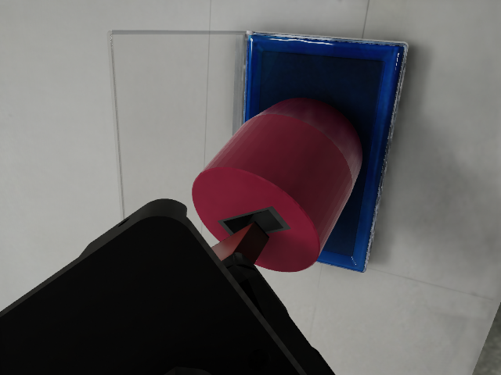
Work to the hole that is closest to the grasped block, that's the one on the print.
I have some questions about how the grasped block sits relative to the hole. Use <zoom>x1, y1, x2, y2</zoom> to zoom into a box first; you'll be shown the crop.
<zoom>170, 170, 290, 290</zoom>
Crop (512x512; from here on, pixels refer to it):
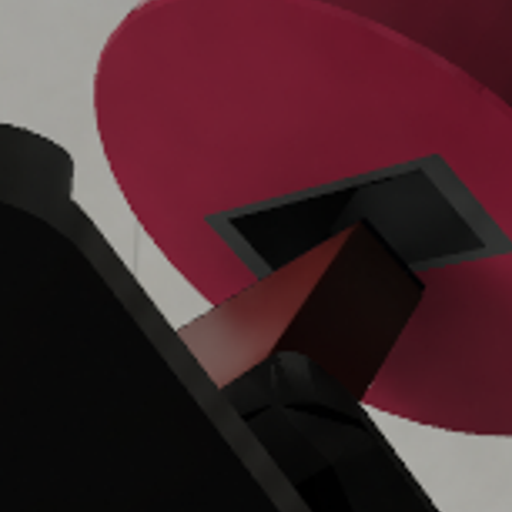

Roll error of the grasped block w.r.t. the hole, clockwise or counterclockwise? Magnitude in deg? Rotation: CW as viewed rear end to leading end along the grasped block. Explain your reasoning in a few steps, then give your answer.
Across its leading end, its midline runs from (265,273) to (327,343)
Matched to the hole, that would run from (269,271) to (323,344)
So it's rolled about 7° counterclockwise
Answer: counterclockwise, 7°

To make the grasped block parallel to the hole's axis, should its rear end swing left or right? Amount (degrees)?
0°

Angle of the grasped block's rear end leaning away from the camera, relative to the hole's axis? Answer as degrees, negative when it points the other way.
-16

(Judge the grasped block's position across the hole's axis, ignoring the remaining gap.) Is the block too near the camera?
No

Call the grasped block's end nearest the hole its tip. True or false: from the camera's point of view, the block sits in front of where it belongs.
False

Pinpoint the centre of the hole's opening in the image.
(350,232)

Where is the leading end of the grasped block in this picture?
(296,308)

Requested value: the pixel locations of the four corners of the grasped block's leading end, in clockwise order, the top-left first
(174,327), (365,212), (429,286), (234,394)

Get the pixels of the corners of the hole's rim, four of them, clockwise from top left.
(227,219), (421,168), (487,247), (288,288)

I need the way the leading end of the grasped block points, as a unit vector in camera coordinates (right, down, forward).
[0.38, -0.49, 0.79]

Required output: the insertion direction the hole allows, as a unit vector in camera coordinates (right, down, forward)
[0.48, -0.65, 0.59]

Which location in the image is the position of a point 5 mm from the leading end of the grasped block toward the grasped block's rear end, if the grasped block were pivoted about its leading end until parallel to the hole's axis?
(273,342)

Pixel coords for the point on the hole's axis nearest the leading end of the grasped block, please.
(318,279)

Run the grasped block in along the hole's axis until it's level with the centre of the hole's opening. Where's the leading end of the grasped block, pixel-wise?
(327,262)
